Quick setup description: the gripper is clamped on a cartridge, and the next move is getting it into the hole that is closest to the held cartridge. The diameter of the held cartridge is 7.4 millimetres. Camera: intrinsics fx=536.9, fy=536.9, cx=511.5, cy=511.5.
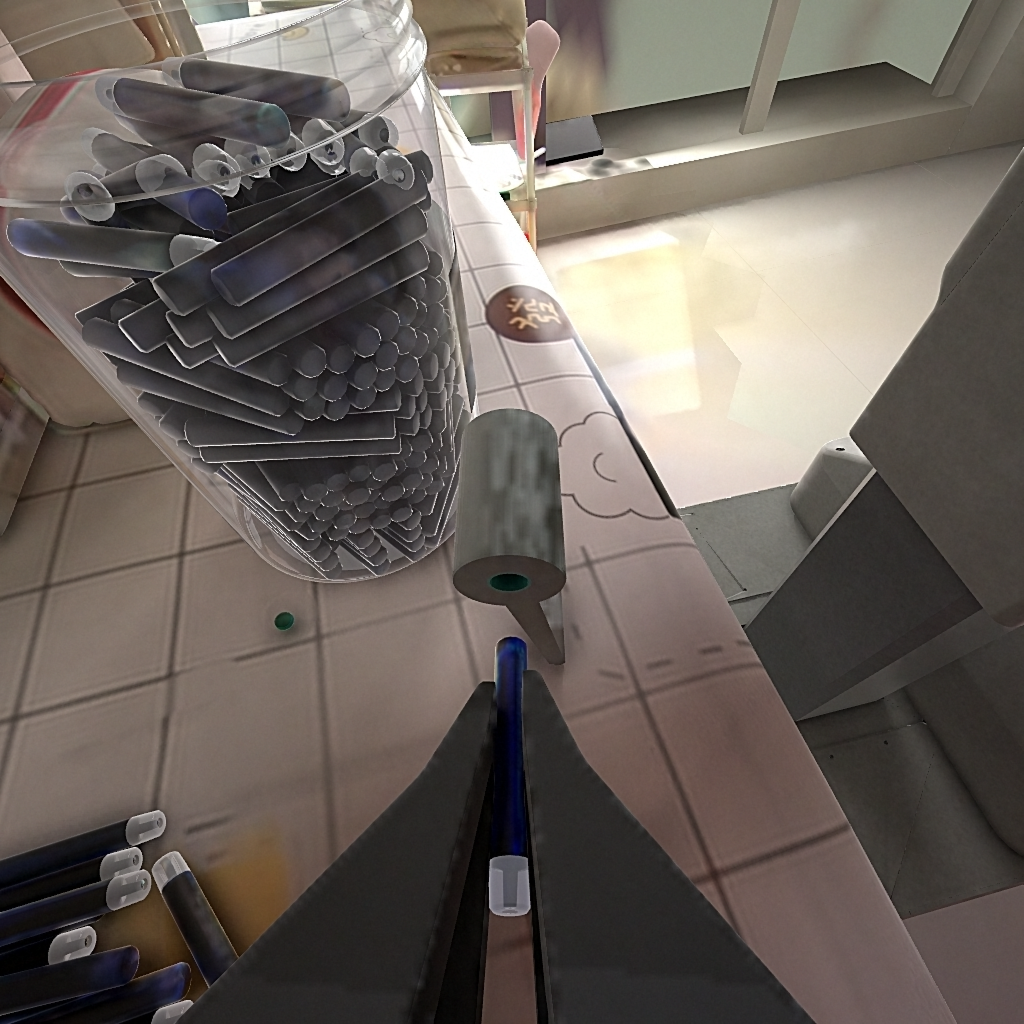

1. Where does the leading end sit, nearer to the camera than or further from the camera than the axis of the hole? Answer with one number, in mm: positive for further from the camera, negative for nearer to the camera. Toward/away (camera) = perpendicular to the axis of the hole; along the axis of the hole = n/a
+8.6
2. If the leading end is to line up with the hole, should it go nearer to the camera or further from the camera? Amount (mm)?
Nearer, 8.6 mm
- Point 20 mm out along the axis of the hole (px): [508, 668]
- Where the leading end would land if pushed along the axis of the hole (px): [511, 598]
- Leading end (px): [511, 644]
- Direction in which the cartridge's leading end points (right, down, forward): [0.00, -0.66, 0.75]
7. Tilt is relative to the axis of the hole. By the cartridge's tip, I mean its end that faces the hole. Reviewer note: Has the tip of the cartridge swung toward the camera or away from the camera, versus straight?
The tip has swung 14° away from the camera.
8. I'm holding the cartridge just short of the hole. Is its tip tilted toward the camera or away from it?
Away from the camera.
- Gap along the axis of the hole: 11.7 mm
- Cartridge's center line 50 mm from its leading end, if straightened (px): [511, 911]
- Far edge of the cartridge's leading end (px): [511, 653]
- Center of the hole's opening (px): [509, 582]
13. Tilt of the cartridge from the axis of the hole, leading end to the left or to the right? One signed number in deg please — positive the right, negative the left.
0
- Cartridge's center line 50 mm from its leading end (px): [510, 904]
